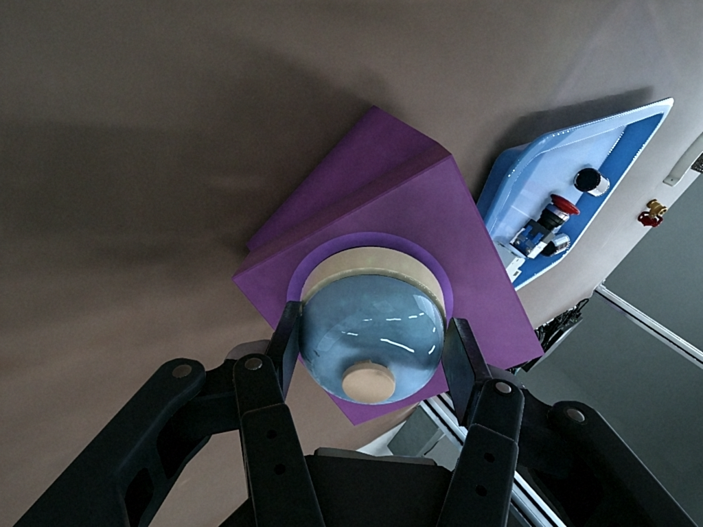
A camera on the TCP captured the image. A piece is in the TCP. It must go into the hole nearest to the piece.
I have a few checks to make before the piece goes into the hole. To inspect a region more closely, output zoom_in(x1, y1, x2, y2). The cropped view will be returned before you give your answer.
zoom_in(230, 160, 490, 420)
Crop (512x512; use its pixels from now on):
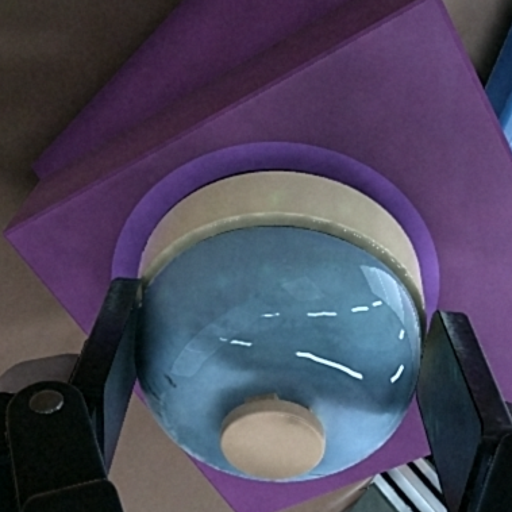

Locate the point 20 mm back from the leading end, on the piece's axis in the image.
[275, 350]

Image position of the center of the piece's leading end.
[278, 290]

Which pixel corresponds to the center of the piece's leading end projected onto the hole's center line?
[273, 305]

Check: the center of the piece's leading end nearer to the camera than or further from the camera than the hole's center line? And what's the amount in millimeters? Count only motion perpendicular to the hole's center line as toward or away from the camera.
4.4 mm nearer

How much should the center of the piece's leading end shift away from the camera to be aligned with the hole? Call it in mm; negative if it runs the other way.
+4.4

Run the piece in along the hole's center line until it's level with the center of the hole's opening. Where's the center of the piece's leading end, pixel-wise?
[278, 279]

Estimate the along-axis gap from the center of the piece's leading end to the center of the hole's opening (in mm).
4.9

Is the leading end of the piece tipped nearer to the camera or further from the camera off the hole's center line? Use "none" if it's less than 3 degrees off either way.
nearer

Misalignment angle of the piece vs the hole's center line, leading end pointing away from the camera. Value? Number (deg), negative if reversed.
-7

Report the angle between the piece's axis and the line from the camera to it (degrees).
40

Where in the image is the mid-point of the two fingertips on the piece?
[277, 312]

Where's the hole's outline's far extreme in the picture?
[274, 399]

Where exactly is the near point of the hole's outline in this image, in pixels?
[272, 168]

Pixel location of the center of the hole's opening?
[273, 294]

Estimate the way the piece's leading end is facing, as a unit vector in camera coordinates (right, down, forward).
[0.07, -0.55, 0.83]

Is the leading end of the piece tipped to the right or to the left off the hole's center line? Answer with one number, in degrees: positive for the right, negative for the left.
+2

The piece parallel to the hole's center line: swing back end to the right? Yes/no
yes

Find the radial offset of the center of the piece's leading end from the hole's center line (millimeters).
4.5
